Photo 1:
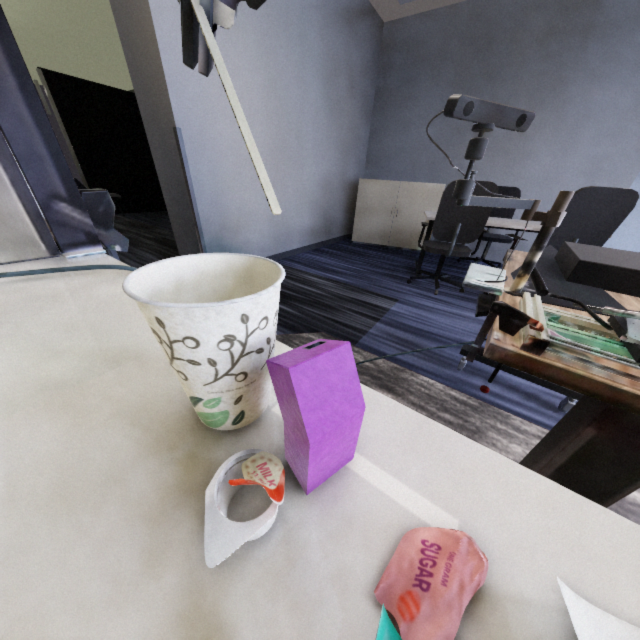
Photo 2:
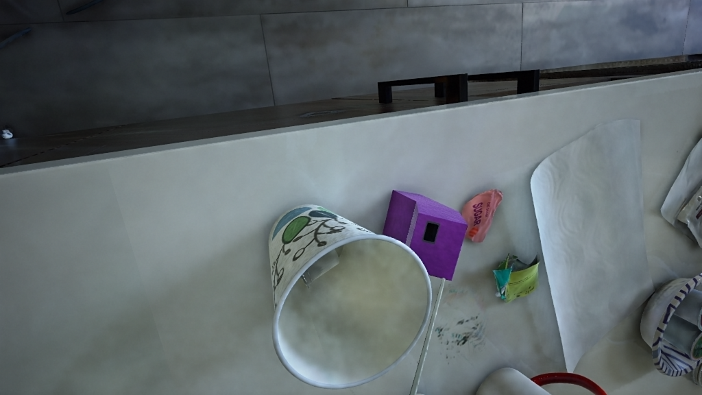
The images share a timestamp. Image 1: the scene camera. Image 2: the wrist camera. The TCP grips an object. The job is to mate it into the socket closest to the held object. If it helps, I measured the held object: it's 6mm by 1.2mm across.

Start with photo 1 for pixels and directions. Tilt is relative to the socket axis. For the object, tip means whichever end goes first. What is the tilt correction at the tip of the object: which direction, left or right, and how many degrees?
Left, 6°
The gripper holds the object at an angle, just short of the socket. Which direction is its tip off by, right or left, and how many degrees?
Right, 6 degrees
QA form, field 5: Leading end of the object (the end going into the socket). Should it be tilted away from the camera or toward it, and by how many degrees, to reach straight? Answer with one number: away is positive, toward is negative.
10°
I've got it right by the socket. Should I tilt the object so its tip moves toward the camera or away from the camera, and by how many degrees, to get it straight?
Tip away from the camera, 10°
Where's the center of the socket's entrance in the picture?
(314, 345)
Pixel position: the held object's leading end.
(277, 214)
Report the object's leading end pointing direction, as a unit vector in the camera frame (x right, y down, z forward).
[0.36, 0.93, -0.03]
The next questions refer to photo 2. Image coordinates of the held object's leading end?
(442, 282)
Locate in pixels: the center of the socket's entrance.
(430, 232)
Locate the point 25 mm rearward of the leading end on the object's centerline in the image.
(436, 306)
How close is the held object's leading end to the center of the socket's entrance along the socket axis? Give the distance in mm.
79.0 mm
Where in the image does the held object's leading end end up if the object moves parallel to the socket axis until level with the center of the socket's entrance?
(429, 234)
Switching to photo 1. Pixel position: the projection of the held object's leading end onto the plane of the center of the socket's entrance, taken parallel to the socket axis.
(312, 345)
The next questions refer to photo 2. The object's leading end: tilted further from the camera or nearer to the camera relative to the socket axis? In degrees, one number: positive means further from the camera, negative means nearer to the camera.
5
